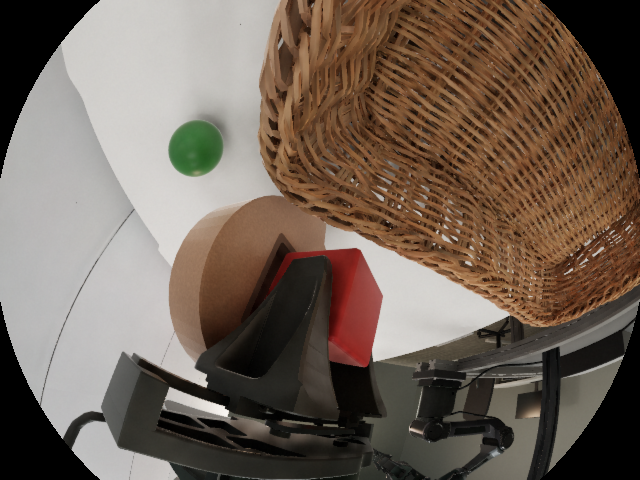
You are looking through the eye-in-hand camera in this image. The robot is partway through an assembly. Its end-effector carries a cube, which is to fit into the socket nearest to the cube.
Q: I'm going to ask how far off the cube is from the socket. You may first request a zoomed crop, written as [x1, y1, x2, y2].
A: [200, 190, 390, 380]
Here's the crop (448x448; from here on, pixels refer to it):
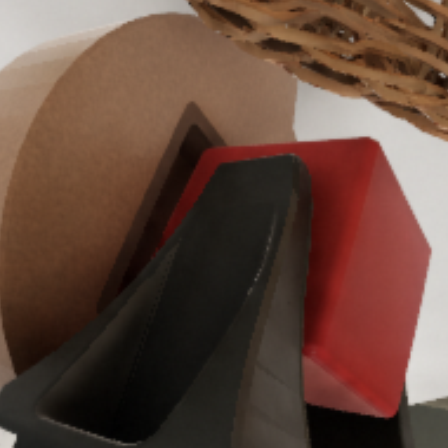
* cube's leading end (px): (217, 273)
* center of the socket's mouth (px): (208, 254)
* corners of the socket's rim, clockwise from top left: (192, 119), (273, 219), (224, 370), (112, 303)
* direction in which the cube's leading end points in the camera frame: [-0.84, 0.09, 0.53]
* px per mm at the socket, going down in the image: 3.6
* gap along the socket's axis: 3.9 mm
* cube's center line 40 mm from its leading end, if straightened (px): (358, 288)
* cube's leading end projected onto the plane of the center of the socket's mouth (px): (206, 271)
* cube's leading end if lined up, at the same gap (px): (219, 255)

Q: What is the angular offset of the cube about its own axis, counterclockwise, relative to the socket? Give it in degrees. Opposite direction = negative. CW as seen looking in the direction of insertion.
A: -3.6

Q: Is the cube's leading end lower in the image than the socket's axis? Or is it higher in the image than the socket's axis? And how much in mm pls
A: lower, 4.9 mm

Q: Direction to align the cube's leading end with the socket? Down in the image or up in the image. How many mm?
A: up, 4.9 mm

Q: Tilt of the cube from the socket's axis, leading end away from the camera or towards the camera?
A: away

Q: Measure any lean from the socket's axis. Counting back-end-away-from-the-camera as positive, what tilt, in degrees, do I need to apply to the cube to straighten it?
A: 4.7 degrees

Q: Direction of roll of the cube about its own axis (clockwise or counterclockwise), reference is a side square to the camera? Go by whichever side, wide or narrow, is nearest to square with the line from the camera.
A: clockwise
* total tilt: 4.9 degrees
